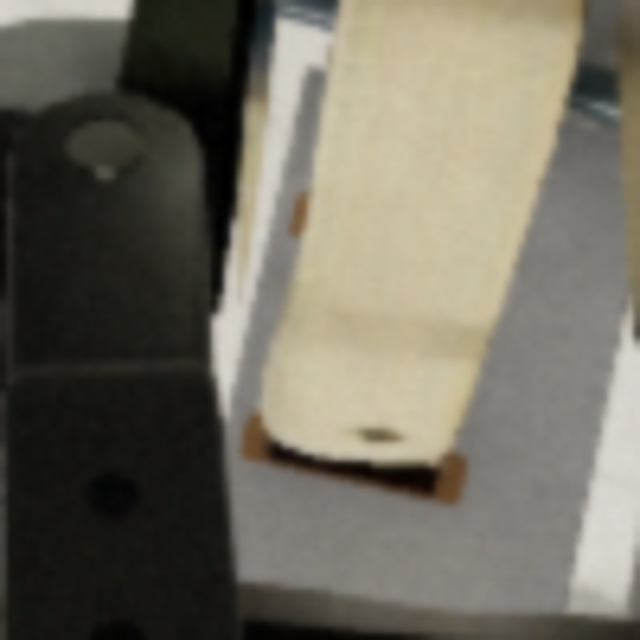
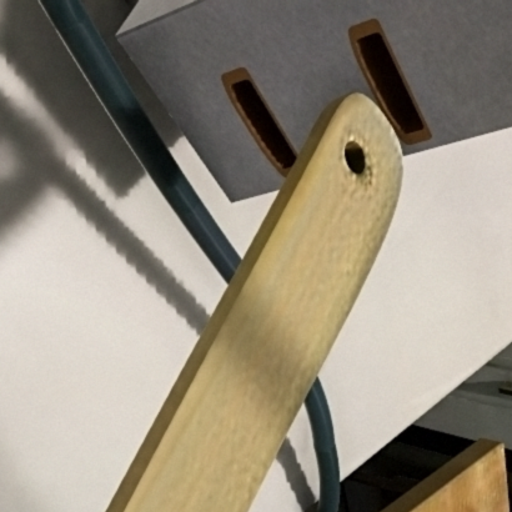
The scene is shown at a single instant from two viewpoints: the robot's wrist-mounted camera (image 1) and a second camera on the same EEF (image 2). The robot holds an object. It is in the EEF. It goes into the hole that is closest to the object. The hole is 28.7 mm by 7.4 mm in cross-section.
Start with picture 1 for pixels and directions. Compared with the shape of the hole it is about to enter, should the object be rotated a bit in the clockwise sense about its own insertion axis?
Yes
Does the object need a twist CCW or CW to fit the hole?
It needs a 7° twist CW.
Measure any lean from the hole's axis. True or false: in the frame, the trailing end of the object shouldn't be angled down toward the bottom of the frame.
False
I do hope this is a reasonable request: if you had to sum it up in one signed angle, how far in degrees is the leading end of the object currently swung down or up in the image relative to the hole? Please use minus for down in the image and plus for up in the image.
-9°
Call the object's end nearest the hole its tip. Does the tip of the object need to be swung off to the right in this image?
Yes.
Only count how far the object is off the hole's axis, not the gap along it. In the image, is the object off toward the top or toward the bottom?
Top
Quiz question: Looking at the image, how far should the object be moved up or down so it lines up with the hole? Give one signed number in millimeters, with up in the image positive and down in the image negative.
-1 mm
